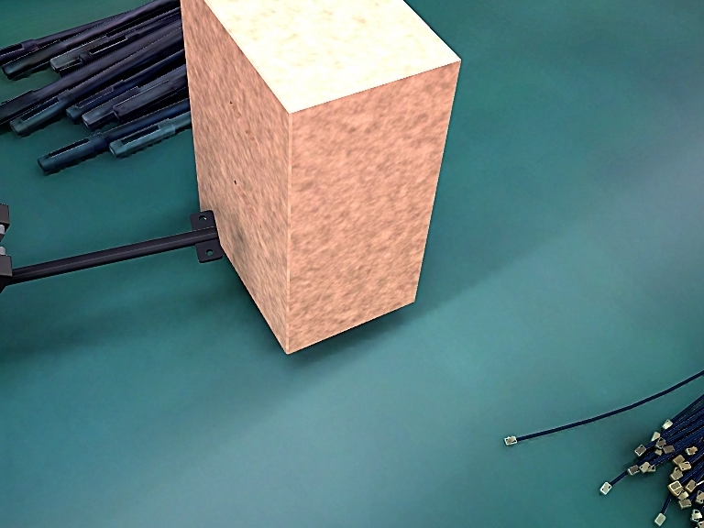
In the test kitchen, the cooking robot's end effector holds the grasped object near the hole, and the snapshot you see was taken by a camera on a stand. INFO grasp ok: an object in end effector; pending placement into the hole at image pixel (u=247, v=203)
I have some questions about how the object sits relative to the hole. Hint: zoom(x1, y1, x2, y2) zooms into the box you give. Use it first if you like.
zoom(10, 90, 350, 430)
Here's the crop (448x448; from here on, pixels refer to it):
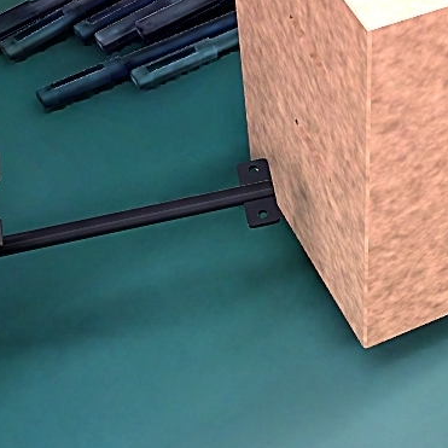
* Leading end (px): [274, 188]
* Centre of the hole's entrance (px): [313, 149]
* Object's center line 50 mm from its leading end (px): [53, 235]
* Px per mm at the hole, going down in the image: 4.5
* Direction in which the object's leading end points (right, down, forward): [0.97, -0.22, 0.13]
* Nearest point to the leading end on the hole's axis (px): [275, 162]

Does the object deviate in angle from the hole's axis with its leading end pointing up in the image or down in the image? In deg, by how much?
Down, 7°

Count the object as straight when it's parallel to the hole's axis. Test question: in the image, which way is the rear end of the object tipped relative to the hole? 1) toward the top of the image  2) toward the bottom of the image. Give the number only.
1

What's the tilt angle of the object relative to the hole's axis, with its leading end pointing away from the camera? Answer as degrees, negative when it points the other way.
-14

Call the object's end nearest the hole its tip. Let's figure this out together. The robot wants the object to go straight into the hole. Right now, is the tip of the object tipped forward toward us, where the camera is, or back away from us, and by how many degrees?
Forward toward us, 14 degrees.

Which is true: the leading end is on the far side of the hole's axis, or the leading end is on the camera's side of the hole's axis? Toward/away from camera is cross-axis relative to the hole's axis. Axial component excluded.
Far side

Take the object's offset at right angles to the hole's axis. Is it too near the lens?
No

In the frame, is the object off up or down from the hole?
down

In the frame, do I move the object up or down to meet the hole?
up
